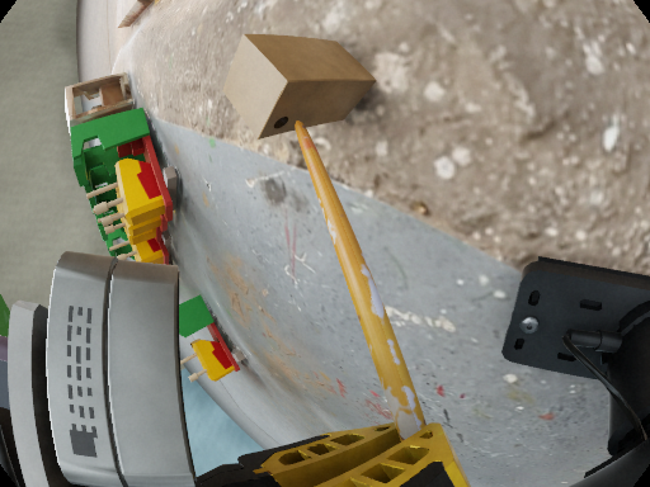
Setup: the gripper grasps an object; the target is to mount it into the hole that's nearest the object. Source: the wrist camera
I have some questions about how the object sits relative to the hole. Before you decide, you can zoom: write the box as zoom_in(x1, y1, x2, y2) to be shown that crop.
zoom_in(240, 60, 370, 190)
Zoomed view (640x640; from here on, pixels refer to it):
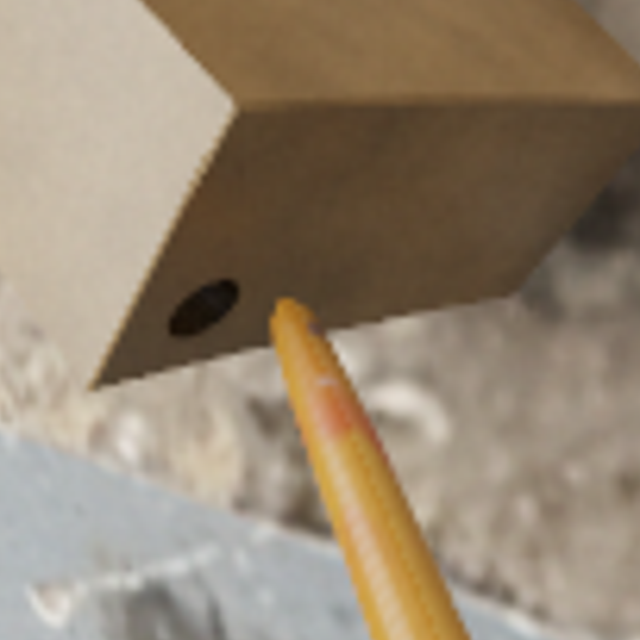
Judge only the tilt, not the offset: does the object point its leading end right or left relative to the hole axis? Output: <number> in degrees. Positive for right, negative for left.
12
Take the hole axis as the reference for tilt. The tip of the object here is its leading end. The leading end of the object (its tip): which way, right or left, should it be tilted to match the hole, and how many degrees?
Left, 12°
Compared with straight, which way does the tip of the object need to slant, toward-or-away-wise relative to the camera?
Toward the camera
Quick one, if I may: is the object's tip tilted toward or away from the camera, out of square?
Away
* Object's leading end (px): [285, 305]
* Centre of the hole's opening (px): [204, 309]
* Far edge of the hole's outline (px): [216, 323]
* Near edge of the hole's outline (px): [190, 294]
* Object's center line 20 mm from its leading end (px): [345, 451]
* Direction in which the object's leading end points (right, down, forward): [-0.32, -0.90, 0.28]
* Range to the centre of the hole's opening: 14.0 cm
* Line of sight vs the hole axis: 62°
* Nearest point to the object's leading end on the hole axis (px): [234, 347]
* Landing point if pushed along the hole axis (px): [254, 266]
